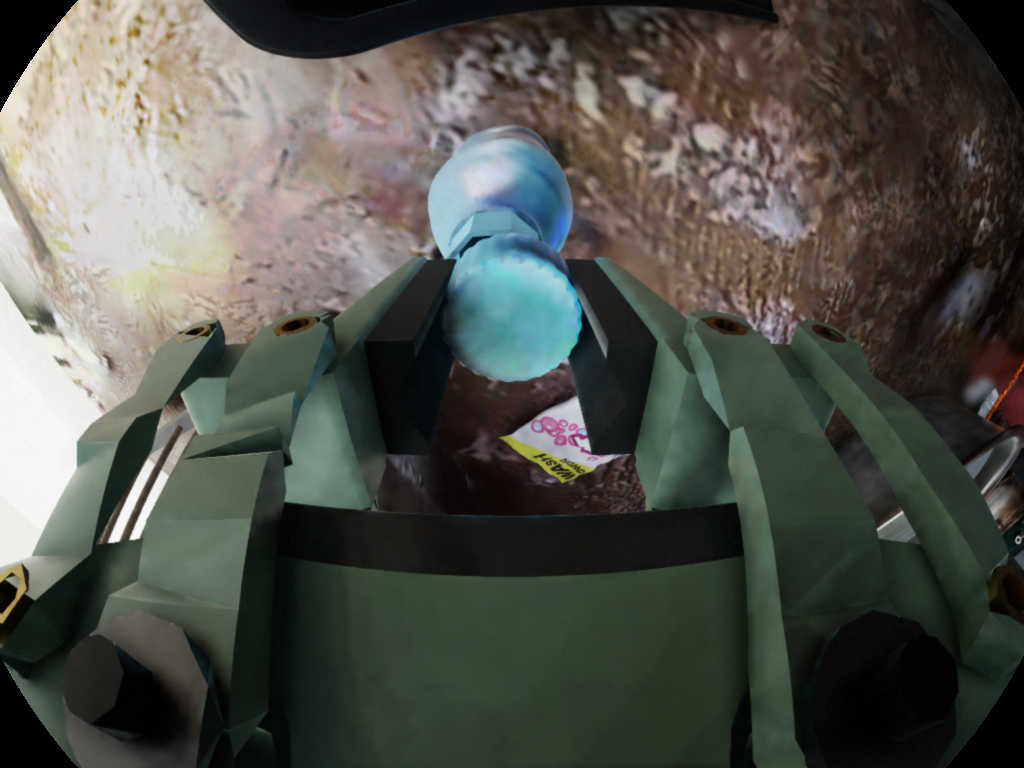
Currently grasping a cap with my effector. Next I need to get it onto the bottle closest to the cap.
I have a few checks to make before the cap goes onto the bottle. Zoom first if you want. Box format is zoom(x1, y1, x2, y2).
zoom(370, 170, 620, 420)
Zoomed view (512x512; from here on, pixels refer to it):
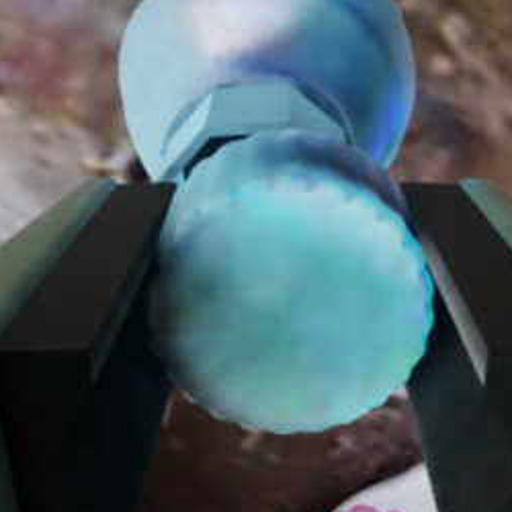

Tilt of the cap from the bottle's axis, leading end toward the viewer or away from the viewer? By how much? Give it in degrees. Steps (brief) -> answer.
Leading end at (289, 248)
10 mm back along its center line: (289, 281)
If it were straight, that would be at (289, 289)
The difference has a component of 6.9 px toward the viewer
At about 7.46 px/mm, that's 6.9 / 7.46 = 0.9 mm
Its back end leans asin(0.9 / 10) = 5° that way, so its leading end points away from the viewer
=> 5° away

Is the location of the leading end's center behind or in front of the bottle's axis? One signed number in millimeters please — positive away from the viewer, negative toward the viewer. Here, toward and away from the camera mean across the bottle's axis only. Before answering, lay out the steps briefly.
Leading end at (289, 248), bottle at (255, 214)
Gap along the axis ≈ 3.5 mm
Pushed straight on, it lands at (289, 235)
Its miss has a component of 20.2 px away from the viewer
Scale that way ≈ 6.93 px/mm
Offset = 20.2 / 6.93 = 2.9 mm
=> 2.9
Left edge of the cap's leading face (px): (162, 245)
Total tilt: 5°
